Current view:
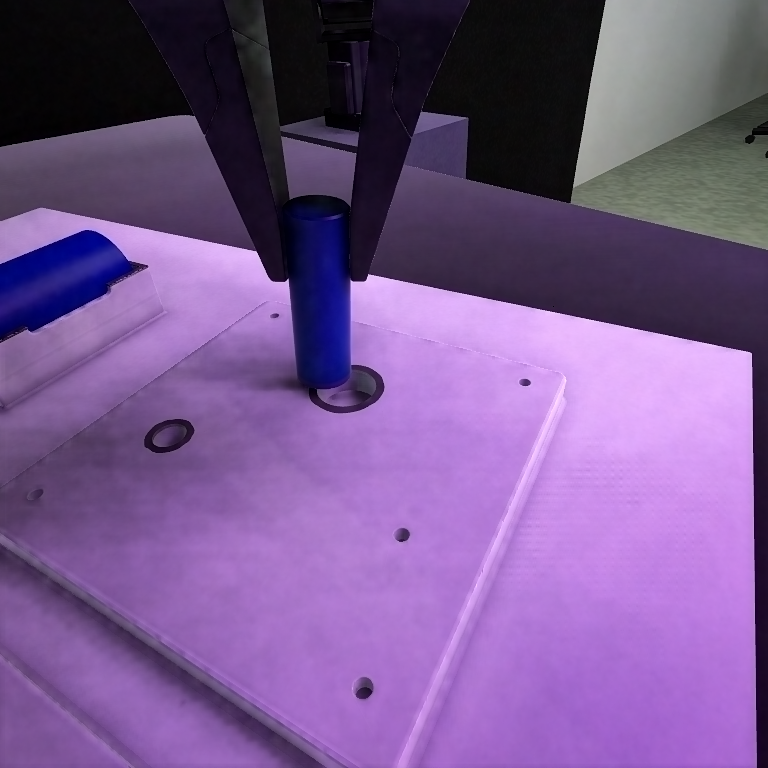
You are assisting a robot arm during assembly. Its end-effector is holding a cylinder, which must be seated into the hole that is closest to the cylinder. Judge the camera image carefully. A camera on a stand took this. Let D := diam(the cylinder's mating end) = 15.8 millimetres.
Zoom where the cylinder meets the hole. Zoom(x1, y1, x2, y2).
zoom(160, 90, 500, 430)
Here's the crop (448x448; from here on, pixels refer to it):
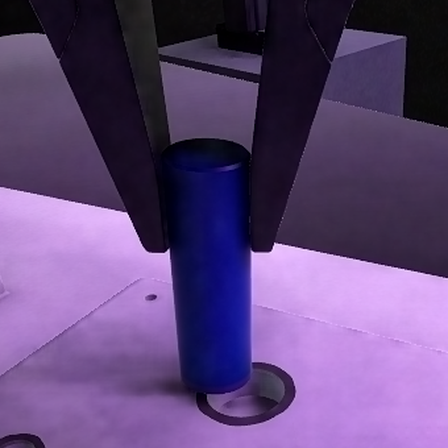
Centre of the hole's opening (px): [245, 391]
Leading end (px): [216, 373]
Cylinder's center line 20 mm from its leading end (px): [212, 296]
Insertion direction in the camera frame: [0.05, 0.79, 0.62]
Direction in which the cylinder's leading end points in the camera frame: [-0.04, 0.78, 0.63]
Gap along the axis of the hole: 1.9 mm
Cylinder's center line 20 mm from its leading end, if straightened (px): [204, 295]
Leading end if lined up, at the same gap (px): [244, 384]
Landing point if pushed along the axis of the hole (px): [217, 380]

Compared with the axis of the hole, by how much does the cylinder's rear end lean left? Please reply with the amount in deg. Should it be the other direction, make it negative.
-5

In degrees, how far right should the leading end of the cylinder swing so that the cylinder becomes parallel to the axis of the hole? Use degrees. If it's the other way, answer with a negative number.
5

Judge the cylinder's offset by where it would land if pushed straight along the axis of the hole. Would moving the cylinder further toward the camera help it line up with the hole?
Yes

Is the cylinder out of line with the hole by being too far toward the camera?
No

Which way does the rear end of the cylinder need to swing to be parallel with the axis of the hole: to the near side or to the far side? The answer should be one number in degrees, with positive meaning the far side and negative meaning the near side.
2

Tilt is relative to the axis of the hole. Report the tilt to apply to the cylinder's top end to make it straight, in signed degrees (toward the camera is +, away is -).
-2°
